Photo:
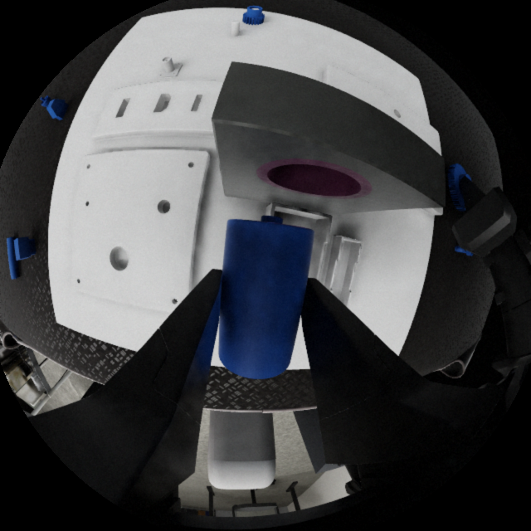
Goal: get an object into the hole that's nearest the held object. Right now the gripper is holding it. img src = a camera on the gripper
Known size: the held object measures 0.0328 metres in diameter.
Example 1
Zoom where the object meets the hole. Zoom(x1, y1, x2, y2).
zoom(120, 110, 400, 390)
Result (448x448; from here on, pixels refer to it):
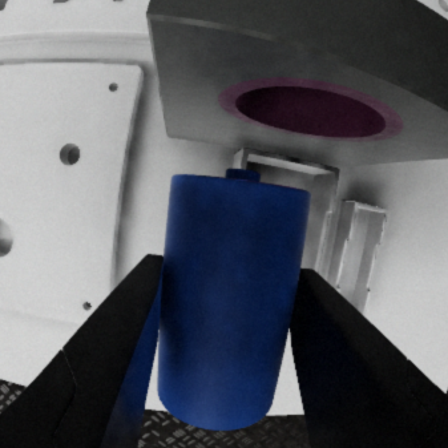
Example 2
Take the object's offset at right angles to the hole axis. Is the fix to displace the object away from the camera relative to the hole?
No
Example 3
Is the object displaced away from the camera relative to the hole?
Yes
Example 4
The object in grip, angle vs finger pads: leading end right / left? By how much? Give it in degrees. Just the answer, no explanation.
0 deg
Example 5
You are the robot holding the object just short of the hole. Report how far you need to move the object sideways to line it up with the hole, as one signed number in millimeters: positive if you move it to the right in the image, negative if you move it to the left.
+13.2 mm
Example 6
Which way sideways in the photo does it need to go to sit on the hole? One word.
right
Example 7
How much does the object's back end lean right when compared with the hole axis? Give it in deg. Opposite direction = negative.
1
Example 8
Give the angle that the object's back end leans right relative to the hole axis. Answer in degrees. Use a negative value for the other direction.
1
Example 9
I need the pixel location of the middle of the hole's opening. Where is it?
[310, 116]
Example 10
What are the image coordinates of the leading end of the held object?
[243, 170]
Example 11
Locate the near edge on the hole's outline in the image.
[322, 90]
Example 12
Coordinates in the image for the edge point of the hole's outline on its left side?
[234, 105]
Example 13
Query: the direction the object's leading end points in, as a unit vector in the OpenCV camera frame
[0.12, -0.98, -0.18]
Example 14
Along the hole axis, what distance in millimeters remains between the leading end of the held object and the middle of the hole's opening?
14.3 mm
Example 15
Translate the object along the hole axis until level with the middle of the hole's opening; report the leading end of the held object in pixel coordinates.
[252, 112]
